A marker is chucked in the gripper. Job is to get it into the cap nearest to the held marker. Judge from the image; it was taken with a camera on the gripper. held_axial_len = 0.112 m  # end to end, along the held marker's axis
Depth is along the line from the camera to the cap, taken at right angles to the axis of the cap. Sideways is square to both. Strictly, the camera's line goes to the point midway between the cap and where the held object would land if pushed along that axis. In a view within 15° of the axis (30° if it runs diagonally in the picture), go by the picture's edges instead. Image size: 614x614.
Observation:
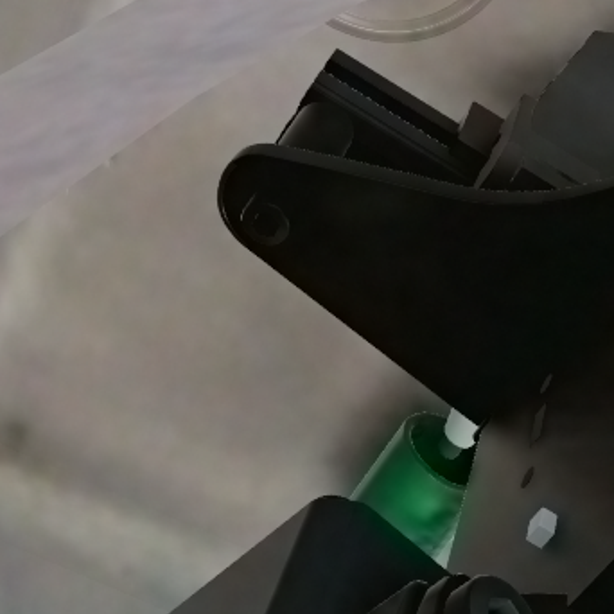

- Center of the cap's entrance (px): (449, 450)

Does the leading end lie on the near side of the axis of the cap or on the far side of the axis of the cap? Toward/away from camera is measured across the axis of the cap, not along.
Near side

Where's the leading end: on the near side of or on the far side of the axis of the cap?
Near side
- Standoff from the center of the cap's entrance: 0.7 mm
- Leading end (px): (445, 452)
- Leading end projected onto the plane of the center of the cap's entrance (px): (443, 455)

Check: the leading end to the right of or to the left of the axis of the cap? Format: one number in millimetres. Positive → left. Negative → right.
0.2

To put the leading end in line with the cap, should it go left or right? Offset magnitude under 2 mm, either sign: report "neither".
neither
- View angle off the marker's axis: 57°
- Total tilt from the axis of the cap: 0°
